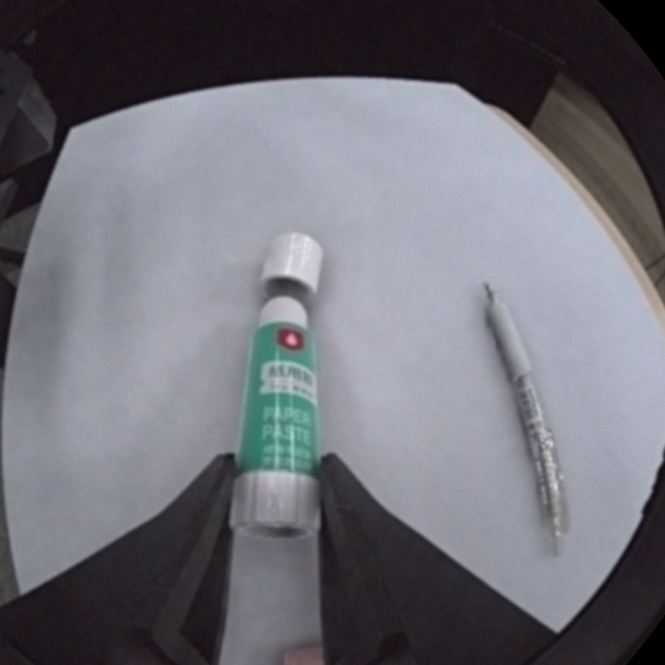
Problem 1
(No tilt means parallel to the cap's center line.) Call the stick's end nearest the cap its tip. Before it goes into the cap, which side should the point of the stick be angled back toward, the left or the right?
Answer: It should be angled back toward the right.
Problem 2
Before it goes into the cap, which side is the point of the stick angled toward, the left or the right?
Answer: It's angled toward the left.
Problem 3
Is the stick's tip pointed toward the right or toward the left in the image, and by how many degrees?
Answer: Toward the left, 7°
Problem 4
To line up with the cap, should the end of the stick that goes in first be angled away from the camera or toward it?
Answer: toward
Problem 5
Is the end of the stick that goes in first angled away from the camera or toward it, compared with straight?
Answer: away
